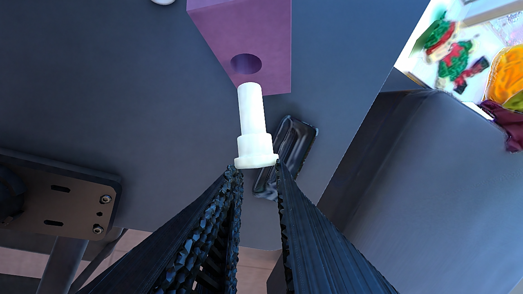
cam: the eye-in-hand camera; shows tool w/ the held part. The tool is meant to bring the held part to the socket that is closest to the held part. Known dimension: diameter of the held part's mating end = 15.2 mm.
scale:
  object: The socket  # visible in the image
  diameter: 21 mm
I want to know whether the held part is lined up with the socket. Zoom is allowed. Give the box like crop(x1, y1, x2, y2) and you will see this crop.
crop(150, 20, 340, 210)
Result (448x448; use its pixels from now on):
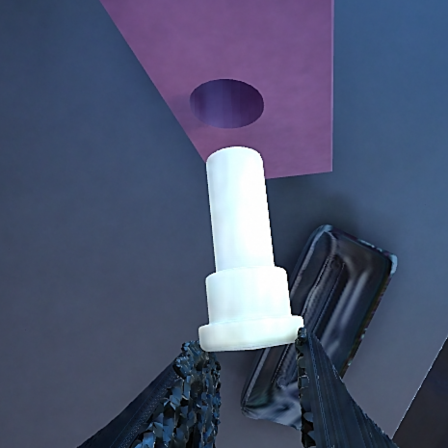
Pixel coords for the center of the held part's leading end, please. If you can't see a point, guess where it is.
(234, 159)
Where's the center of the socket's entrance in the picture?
(227, 106)
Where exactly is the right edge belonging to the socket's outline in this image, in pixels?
(264, 107)
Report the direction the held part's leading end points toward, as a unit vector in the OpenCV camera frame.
[-0.11, -0.99, 0.12]
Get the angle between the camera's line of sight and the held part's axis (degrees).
62
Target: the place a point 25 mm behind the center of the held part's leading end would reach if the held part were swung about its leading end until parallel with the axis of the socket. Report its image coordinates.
(235, 248)
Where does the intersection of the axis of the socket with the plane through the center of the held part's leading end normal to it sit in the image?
(227, 163)
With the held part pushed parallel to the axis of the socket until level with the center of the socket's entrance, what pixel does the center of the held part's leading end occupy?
(232, 101)
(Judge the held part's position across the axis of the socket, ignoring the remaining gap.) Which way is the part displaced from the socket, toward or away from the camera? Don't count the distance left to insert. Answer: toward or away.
toward
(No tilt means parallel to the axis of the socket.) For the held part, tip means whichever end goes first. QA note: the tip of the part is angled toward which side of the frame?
Left
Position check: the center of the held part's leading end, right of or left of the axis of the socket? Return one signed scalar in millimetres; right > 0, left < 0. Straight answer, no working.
1.7
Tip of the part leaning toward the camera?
Yes
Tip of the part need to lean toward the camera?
No
